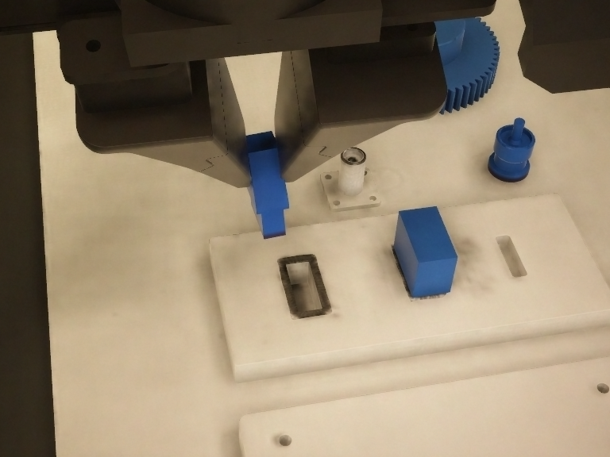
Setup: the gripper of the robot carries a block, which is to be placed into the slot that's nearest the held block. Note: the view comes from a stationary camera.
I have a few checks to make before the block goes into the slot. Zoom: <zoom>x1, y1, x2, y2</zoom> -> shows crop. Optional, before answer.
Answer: <zoom>140, 90, 370, 320</zoom>
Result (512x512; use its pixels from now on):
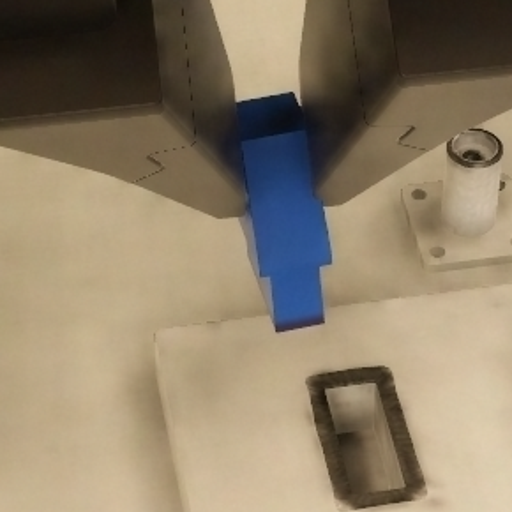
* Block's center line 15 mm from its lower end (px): (275, 193)

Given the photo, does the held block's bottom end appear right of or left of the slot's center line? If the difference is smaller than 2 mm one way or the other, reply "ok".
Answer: Left

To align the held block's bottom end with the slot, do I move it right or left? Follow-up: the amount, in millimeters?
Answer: 11 mm right
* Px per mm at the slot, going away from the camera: 5.7

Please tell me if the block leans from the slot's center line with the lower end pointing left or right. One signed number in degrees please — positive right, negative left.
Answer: 6

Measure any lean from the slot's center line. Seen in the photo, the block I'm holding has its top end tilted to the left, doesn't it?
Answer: Yes

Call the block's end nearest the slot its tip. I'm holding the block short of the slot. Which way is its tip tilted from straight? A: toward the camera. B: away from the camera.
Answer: A

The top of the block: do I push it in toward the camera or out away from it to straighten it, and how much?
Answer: In toward the camera, 11 degrees
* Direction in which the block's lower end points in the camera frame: [0.07, 0.81, 0.58]
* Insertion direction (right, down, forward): [-0.04, 0.68, 0.73]
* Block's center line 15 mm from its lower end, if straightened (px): (286, 207)
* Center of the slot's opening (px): (364, 435)

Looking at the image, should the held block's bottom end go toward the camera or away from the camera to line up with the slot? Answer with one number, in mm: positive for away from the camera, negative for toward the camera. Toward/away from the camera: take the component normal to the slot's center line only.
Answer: -10

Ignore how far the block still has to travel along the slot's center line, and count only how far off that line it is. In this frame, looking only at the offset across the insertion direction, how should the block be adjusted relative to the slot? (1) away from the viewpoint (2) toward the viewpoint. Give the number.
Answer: 2
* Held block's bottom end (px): (285, 289)

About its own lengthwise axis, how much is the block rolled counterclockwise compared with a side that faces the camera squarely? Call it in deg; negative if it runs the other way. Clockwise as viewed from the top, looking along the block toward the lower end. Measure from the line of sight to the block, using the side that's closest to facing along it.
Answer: 9
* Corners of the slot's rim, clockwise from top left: (323, 385), (376, 378), (407, 487), (351, 495)

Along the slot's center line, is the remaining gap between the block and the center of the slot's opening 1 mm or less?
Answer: No

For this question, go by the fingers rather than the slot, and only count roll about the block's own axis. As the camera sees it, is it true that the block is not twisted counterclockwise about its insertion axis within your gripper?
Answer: No

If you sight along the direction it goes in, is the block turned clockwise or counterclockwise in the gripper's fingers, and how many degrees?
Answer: Counterclockwise, 8 degrees
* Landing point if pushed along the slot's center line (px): (284, 374)

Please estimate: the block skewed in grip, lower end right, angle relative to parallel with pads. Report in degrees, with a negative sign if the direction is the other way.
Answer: 0
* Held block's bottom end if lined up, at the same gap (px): (369, 350)
